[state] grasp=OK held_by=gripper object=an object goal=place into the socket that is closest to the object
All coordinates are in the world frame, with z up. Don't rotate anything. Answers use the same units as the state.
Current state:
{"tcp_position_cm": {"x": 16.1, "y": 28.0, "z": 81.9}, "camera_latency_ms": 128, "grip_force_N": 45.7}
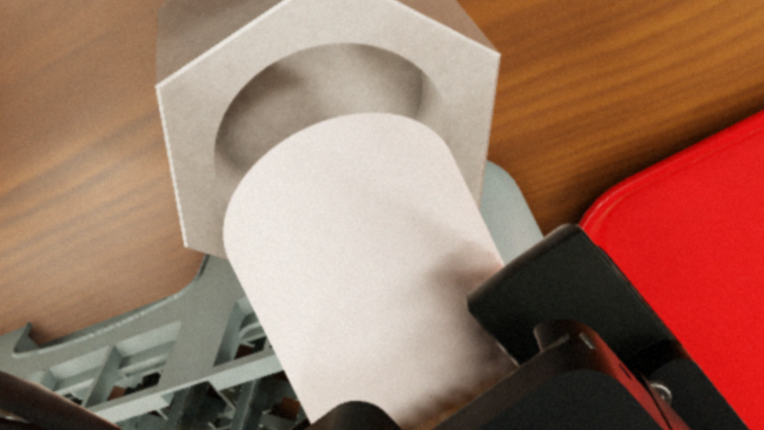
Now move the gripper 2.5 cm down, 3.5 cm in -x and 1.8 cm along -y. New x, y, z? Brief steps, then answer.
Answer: Now at {"x": 16.1, "y": 28.0, "z": 81.9}
Move by {"x": -3.5, "y": -1.8, "z": -2.5}
x: 16.1 - 3.5 = 12.6
y: 28.0 - 1.8 = 26.2
z: 81.9 - 2.5 = 79.4
So: {"x": 12.6, "y": 26.2, "z": 79.4}
